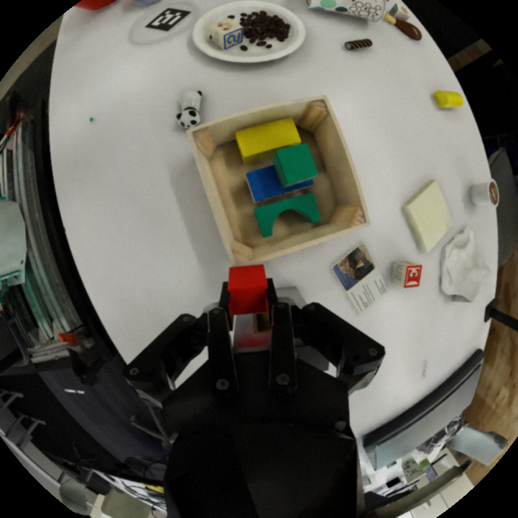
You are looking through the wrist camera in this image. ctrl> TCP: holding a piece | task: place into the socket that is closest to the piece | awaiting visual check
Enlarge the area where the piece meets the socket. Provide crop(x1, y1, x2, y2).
crop(210, 200, 360, 350)
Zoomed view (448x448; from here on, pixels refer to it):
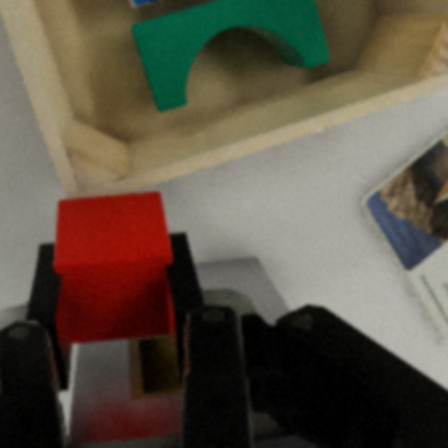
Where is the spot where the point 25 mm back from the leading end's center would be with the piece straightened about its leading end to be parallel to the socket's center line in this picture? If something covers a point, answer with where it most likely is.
[109, 221]
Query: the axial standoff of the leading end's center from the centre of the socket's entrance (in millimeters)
14 mm
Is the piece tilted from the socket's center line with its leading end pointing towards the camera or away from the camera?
away
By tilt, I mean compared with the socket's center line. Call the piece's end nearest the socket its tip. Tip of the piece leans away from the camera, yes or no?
Yes
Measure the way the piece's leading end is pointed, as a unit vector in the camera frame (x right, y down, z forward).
[0.05, 0.86, 0.51]
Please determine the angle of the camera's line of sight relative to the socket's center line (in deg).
61.7°
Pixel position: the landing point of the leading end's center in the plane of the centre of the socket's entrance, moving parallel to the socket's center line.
[124, 347]
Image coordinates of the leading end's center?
[119, 304]
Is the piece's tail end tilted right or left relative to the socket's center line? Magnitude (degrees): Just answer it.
right, 1.4°
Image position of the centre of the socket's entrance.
[193, 359]
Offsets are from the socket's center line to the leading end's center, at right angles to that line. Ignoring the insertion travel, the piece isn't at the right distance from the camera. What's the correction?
Bring it closer to the camera.
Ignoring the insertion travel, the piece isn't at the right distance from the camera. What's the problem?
It's too far from the camera.
